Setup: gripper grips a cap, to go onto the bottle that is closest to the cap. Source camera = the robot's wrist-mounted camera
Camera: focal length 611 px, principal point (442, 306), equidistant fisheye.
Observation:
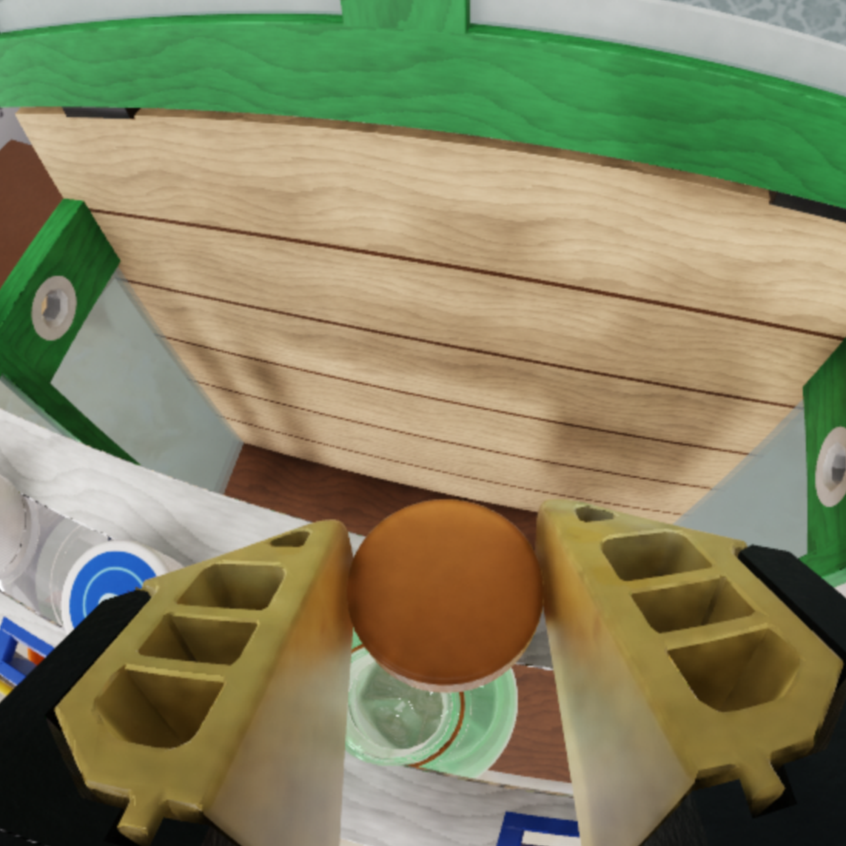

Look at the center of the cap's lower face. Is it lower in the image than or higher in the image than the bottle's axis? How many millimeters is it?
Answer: Higher, 18 mm
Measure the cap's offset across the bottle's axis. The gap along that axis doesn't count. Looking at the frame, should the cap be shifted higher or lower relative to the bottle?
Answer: Lower
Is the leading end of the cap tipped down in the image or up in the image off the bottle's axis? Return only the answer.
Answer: Down
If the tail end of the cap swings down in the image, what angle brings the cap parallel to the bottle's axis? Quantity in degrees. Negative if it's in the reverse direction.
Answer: 5
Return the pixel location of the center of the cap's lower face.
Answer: (446, 604)
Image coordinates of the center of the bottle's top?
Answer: (386, 705)
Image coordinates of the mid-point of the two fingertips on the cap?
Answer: (442, 537)
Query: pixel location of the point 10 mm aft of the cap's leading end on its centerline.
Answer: (445, 591)
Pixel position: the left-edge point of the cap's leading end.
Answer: (355, 602)
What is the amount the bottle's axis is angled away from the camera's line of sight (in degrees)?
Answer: 7 deg
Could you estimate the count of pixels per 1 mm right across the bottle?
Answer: 5.2
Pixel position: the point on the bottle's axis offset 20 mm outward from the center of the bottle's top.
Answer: (371, 709)
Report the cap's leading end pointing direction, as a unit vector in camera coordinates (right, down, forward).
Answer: [0.03, 0.64, 0.77]
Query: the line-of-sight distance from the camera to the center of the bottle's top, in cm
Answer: 12.5 cm
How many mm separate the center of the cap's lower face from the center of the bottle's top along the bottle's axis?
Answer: Unclear when looking along the axis: about 18 to 31 mm. A look from the side would settle it.
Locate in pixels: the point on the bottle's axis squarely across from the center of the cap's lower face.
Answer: (371, 709)
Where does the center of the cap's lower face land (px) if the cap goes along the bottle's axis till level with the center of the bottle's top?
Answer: (448, 617)
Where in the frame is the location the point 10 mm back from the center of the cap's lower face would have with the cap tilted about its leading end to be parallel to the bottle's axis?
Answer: (444, 596)
